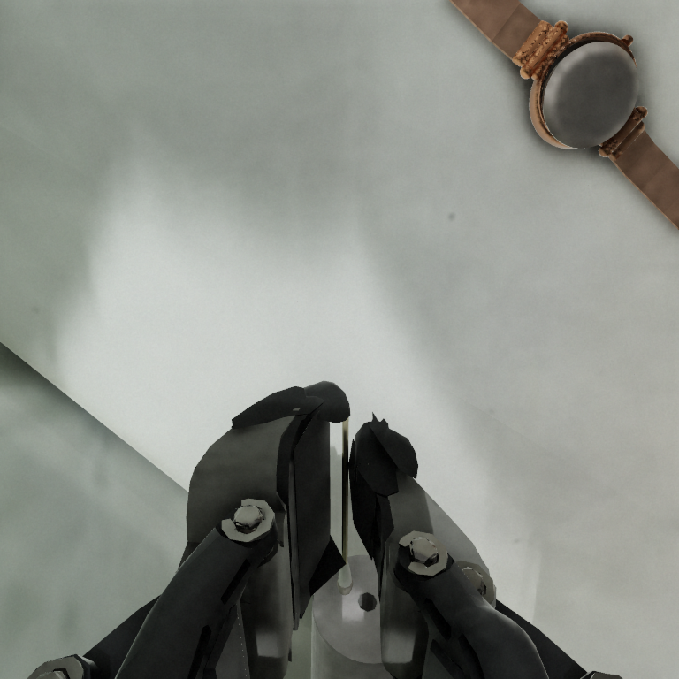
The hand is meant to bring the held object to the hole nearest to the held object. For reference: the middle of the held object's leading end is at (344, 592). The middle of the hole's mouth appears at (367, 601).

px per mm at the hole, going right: 2.8
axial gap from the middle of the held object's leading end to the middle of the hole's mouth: 4.9 mm
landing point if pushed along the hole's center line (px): (344, 602)
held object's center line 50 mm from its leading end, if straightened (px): (351, 476)

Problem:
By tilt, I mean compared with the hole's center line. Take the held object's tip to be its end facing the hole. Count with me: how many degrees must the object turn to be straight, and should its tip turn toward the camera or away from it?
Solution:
5 degrees, away from the camera.

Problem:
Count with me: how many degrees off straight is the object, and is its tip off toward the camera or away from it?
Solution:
5 degrees, toward the camera.

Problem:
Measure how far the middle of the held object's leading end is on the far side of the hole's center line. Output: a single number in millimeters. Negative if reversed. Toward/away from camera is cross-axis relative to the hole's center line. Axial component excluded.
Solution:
-1.4

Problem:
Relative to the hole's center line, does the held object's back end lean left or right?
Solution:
left

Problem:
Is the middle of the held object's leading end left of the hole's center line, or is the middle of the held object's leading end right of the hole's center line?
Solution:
left

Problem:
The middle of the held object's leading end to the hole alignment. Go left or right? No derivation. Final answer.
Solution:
right
